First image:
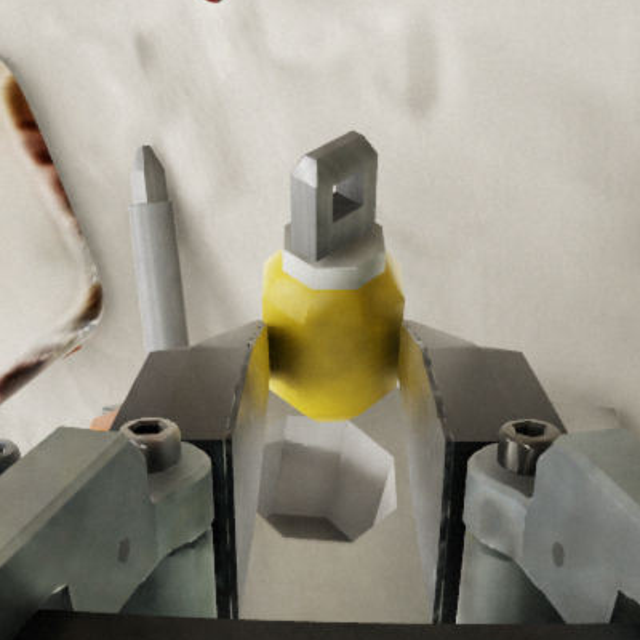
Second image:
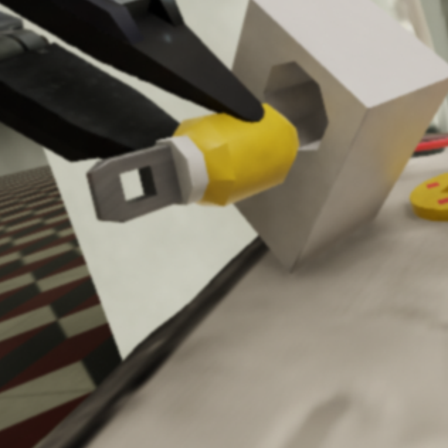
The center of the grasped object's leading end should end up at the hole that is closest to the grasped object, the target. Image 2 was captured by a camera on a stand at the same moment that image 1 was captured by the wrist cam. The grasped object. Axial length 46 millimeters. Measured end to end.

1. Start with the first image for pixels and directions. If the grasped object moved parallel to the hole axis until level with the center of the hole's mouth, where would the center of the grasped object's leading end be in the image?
(322, 438)

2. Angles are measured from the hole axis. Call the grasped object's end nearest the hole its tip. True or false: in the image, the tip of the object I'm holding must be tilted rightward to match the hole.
False

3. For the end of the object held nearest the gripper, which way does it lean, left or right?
left

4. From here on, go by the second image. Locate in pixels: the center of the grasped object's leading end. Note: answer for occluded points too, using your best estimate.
(284, 137)

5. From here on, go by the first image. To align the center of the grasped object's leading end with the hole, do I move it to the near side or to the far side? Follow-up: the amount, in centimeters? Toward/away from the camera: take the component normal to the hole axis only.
Near side, 0.8 cm

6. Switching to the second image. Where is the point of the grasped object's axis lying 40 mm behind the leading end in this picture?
(129, 185)

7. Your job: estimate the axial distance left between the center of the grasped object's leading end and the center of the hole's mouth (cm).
0.9 cm

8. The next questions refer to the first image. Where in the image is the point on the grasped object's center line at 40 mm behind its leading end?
(334, 185)

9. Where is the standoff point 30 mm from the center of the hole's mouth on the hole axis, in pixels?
(345, 339)

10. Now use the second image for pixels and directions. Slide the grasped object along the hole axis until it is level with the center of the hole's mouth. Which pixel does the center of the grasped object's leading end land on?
(311, 127)

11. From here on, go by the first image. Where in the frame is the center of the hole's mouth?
(318, 475)

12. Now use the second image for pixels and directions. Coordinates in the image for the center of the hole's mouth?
(294, 107)

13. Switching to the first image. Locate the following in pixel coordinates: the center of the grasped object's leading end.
(329, 399)

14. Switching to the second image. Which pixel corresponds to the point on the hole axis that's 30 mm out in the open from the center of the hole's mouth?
(194, 139)

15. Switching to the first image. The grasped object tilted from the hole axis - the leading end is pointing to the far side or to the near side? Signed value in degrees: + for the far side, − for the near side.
0

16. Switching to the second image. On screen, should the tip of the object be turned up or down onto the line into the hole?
up

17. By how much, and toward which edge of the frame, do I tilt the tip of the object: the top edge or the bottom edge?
3° toward the top edge
